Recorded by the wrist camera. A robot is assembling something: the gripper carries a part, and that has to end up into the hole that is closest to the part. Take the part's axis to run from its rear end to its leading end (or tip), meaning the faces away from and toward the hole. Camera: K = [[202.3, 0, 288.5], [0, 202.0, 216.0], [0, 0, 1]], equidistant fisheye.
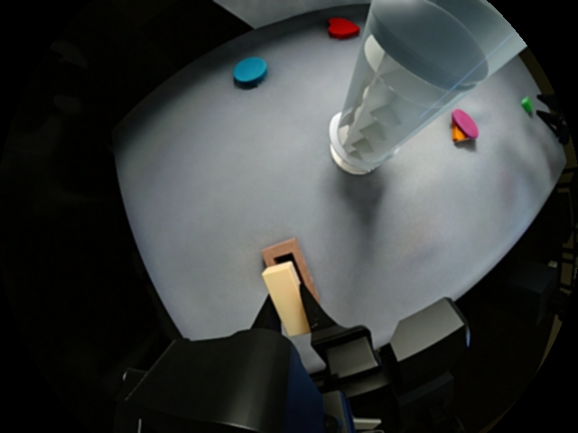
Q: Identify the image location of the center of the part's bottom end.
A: (291, 295)
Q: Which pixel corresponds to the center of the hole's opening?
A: (291, 277)
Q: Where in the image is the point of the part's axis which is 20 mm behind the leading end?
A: (289, 304)
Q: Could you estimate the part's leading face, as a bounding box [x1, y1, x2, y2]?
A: [268, 261, 314, 324]
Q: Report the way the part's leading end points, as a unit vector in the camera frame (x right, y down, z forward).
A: [0.10, 0.02, 0.99]
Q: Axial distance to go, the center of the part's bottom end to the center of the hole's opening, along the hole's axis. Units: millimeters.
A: Can't tell exactly from this far: roughly 64 to 91 mm. A closer look would settle it.
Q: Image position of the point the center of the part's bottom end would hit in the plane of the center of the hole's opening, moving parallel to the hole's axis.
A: (297, 269)
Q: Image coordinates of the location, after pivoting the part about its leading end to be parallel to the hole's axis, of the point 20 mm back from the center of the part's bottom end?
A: (289, 305)
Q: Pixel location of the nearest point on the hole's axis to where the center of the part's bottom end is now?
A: (283, 306)
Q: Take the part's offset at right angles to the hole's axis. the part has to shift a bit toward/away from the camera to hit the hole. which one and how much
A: away, 12.7 mm
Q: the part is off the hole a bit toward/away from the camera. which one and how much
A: toward, 12.7 mm
